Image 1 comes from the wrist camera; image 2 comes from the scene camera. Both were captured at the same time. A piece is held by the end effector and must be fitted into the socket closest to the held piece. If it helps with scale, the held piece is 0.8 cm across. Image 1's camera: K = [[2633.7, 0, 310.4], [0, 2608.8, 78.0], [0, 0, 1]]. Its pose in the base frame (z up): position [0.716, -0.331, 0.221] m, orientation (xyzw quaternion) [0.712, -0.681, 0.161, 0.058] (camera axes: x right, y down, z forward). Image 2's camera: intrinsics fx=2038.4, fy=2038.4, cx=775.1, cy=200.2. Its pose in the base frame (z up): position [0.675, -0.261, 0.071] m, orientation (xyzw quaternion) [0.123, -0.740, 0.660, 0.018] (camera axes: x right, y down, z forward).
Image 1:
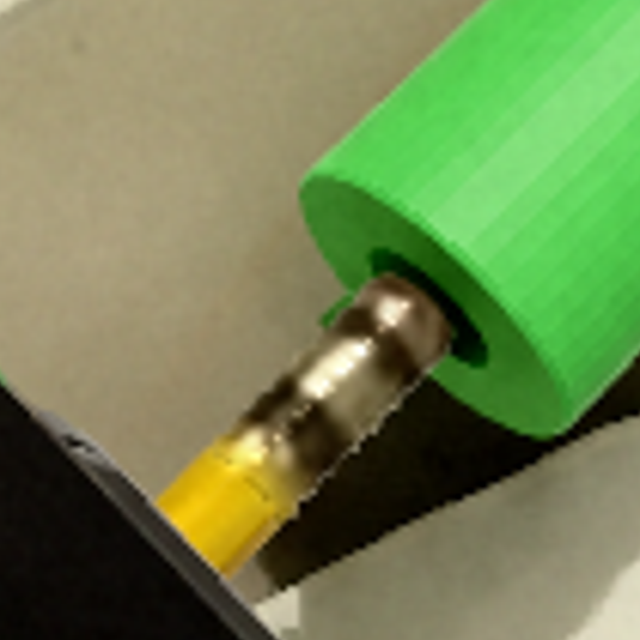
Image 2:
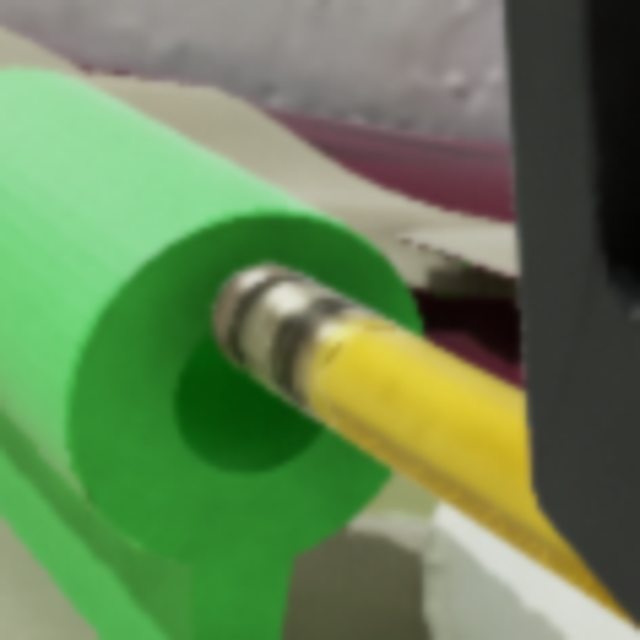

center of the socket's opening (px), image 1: [428, 308]
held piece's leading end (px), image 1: [417, 308]
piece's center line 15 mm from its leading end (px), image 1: [280, 449]
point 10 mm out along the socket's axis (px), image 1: [339, 397]
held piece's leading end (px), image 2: [259, 314]
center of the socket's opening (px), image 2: [257, 393]
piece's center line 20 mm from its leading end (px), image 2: [380, 385]
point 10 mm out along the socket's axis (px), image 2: [310, 434]
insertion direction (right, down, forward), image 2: [-0.57, -0.21, 0.79]
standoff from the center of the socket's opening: 2.7 mm
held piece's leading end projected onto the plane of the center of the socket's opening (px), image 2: [245, 305]
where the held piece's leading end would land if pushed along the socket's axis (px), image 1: [442, 283]
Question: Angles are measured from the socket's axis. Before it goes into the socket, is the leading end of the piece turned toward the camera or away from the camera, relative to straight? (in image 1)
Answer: away
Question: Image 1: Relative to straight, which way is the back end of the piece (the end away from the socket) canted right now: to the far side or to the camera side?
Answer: Camera side
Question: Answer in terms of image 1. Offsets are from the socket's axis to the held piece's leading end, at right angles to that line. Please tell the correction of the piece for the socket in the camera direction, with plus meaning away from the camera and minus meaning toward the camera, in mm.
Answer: +7.0 mm
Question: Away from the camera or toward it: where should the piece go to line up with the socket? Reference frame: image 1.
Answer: Away from it
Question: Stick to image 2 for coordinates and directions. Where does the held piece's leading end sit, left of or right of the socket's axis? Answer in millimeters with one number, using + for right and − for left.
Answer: -0.4
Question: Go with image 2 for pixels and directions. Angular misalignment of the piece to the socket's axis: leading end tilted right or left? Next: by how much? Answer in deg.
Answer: 1° left
